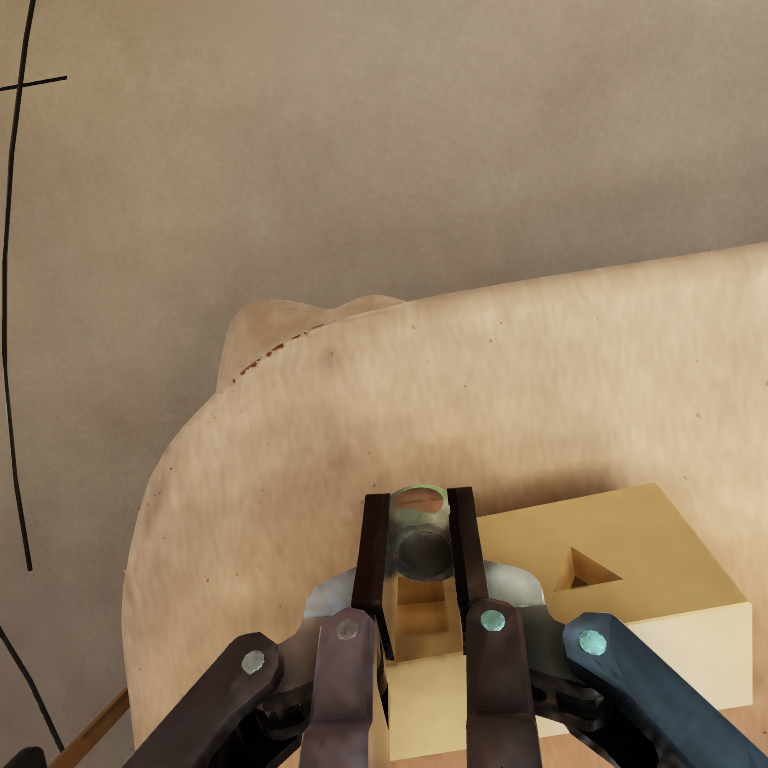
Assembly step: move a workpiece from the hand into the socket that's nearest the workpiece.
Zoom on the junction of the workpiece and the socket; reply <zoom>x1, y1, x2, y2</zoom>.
<zoom>310, 450, 600, 740</zoom>
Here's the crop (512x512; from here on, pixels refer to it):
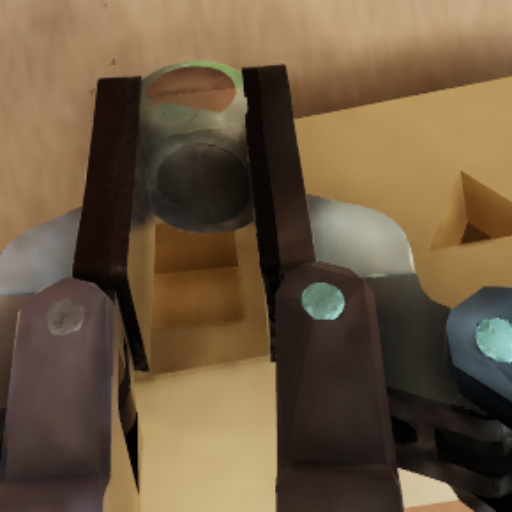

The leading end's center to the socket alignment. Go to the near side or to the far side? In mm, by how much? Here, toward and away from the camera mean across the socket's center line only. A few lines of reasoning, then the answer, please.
Leading end at [212, 194], socket at [171, 271]
Gap along the axis ≈ 14.4 mm
Pushed straight in, it lands at [230, 263]
Its miss has a component of 9.3 px to the near side
Scale that way ≈ 4.47 px/mm
Offset = 9.3 / 4.47 = 2.1 mm
=> 2.1 mm to the far side

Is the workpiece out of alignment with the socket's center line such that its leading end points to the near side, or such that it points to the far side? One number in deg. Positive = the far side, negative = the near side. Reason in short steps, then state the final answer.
Leading end at [212, 194]
10 mm back along its center line: [199, 142]
If it were straight, that would be at [198, 143]
The difference has a component of 0.4 px to the far side
At about 4.04 px/mm, that's 0.4 / 4.04 = 0.1 mm
Its back end leans asin(0.1 / 10) = 1° that way, so its leading end points to the near side
=> -1

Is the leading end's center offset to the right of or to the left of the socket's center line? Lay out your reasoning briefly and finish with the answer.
Leading end at [212, 194], socket at [171, 271]
Gap along the axis ≈ 14.4 mm
Pushed straight in, it lands at [230, 263]
Its miss has a component of 59.0 px right
Scale that way ≈ 6.14 px/mm
Offset = 59.0 / 6.14 = 9.6 mm
=> Right
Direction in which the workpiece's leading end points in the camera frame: [0.22, 0.90, 0.37]
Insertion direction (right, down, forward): [0.24, 0.90, 0.38]
